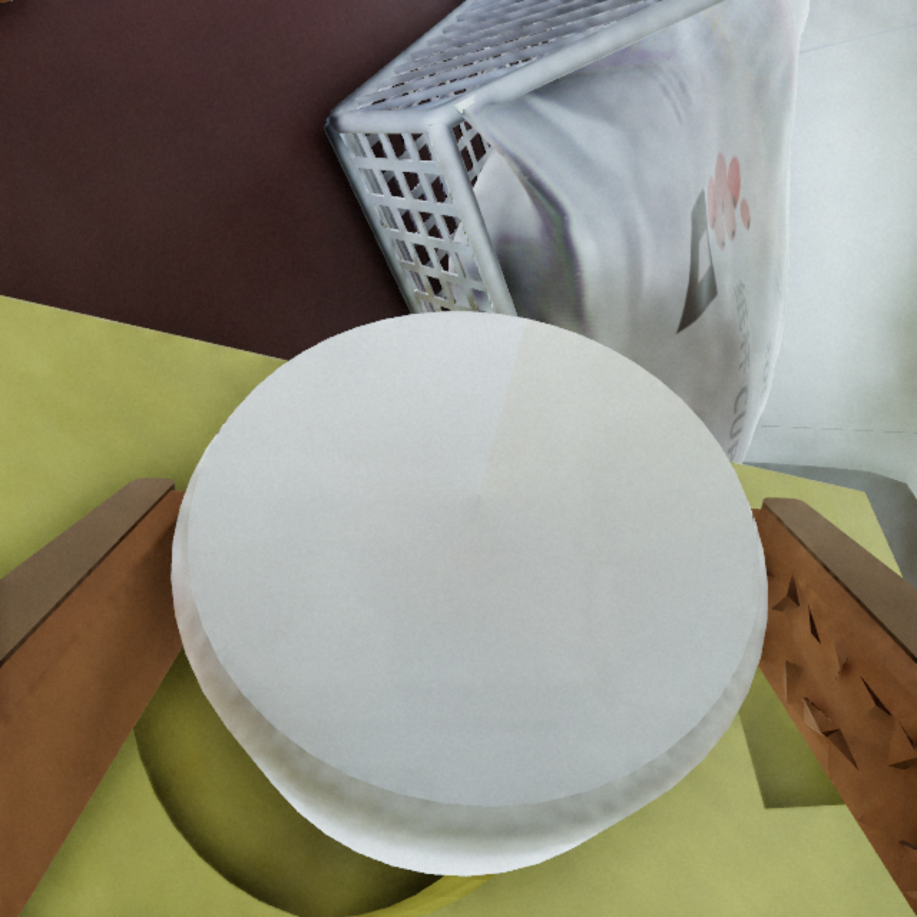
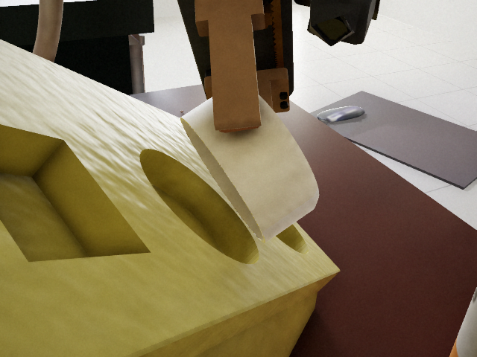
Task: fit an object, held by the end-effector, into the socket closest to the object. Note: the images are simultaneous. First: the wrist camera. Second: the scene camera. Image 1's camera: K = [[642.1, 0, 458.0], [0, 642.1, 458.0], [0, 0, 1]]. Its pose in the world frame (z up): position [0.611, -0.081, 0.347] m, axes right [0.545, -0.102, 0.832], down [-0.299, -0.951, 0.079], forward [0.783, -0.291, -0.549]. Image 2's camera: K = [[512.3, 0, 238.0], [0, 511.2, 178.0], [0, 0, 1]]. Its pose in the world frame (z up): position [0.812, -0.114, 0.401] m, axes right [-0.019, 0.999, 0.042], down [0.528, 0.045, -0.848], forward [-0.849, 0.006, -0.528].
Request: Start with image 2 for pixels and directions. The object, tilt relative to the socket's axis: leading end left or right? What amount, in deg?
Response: Left, 12°

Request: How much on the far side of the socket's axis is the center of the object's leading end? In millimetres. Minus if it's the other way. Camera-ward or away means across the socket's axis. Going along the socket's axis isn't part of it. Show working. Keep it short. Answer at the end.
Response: Image 2: leading end at [221, 181], socket at [201, 204]
Image 1: leading end at [460, 608], socket at [382, 645]
Let g be the gap along the axis, d the offset away from image 2's camera, and s the offset to the right in image 2
s ≈ -0.6 mm
In image 2 it looks 10.4 mm out along the axis: 0.96 g + 0.28 d = 10.4
In image 1 it looks 9.3 mm out along the axis: 0.41 g - 0.85 d + 0.32 s = 9.3
Solving: g = 12.4 mm, d = -5.2 mm
Final answer: -5.2

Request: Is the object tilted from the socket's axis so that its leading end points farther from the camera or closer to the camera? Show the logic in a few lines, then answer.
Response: If it were straight, the object would be seen about 77° from end-on
It's seen about 95° from end-on
Its rear end leans 95 - 77 = 18° farther from the camera, so its leading end points closer to the camera
Final answer: Closer
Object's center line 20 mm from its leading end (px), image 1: [476, 515]
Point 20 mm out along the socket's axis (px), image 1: [447, 591]
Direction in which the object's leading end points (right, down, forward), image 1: [-0.07, 0.60, 0.79]
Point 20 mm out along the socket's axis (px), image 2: [240, 164]
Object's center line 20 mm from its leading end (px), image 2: [269, 148]
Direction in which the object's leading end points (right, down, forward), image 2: [-0.82, 0.56, -0.11]
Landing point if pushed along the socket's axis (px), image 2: [197, 206]
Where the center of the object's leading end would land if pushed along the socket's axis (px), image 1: [419, 638]

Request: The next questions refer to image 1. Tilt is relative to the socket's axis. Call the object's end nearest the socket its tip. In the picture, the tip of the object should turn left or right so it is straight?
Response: left

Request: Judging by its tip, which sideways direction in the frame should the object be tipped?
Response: Left

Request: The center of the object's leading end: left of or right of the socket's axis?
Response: Right

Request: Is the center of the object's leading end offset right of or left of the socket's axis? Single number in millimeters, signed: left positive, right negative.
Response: -4.9
